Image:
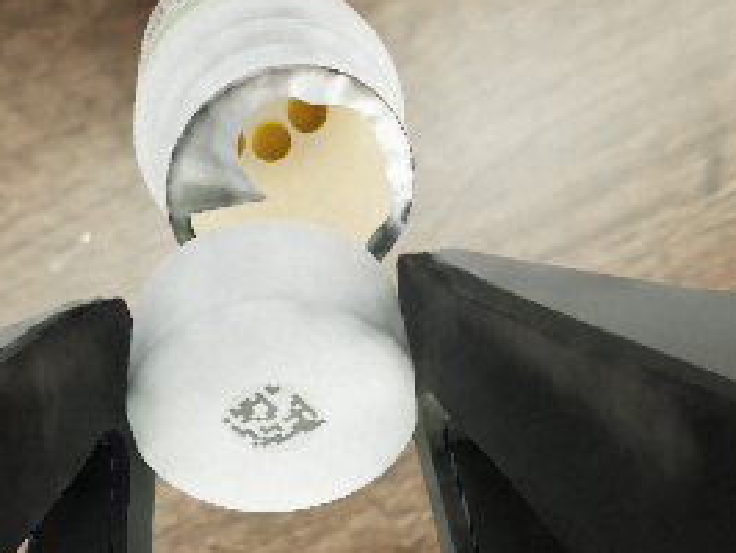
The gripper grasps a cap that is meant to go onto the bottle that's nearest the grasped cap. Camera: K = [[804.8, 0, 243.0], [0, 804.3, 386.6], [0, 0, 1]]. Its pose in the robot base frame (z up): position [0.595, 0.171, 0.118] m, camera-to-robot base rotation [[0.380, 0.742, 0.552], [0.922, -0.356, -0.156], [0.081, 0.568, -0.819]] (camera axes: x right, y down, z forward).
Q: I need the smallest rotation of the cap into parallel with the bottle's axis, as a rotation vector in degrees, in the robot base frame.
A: [-6, -5, 0]
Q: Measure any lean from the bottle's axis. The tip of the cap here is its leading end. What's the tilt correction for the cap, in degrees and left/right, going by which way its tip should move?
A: 5° left
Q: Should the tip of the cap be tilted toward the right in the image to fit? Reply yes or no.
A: no
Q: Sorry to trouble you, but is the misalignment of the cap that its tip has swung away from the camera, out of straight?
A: No
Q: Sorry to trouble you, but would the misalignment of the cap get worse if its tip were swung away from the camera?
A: No
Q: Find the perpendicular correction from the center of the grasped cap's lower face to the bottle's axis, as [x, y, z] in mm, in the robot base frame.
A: [-11.1, 7.0, 0.0]
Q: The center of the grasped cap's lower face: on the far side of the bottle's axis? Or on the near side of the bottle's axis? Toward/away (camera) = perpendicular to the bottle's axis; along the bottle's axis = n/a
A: far side
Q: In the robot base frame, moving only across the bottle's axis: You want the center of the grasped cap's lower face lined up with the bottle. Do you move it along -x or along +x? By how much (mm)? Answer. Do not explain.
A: 11 mm -x
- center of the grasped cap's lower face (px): (267, 334)
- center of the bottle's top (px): (291, 197)
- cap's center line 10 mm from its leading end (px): (272, 405)
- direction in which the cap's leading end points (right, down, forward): [-0.02, -0.66, 0.75]
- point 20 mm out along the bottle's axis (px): (329, 305)
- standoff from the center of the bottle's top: 2 mm
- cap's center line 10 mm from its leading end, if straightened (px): (279, 394)
